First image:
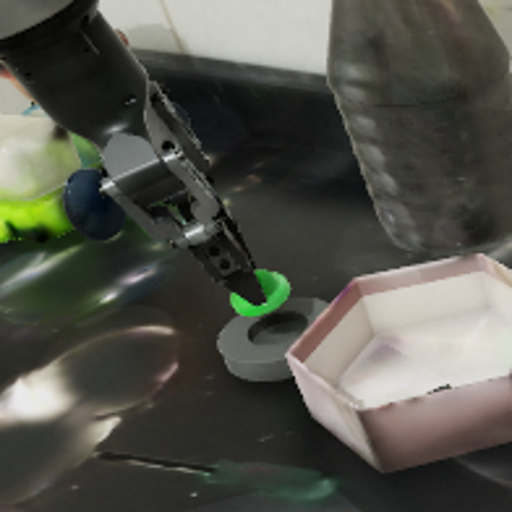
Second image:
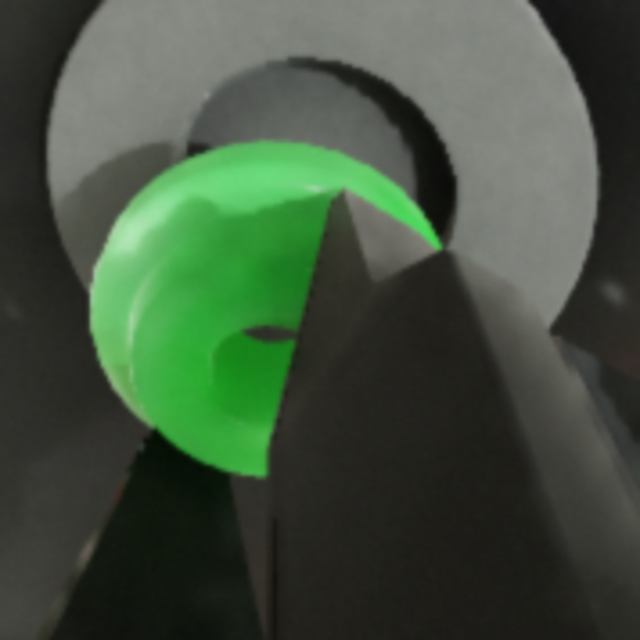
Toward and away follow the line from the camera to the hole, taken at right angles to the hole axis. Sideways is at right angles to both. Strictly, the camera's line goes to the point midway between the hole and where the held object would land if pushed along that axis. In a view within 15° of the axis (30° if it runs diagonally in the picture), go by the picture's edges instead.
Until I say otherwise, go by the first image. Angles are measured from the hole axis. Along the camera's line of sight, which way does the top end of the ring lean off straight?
Toward the camera

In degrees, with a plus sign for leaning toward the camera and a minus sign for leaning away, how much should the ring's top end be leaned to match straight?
-4°

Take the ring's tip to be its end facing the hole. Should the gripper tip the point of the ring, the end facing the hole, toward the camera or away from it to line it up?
Toward the camera

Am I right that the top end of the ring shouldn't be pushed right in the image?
No

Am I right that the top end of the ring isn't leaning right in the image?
Yes

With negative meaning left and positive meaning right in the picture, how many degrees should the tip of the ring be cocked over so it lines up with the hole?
-9°

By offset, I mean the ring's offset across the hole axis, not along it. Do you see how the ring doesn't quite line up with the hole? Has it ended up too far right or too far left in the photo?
It's ended up too far left.

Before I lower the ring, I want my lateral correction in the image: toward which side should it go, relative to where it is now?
The right.

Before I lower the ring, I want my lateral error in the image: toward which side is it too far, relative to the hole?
The left.
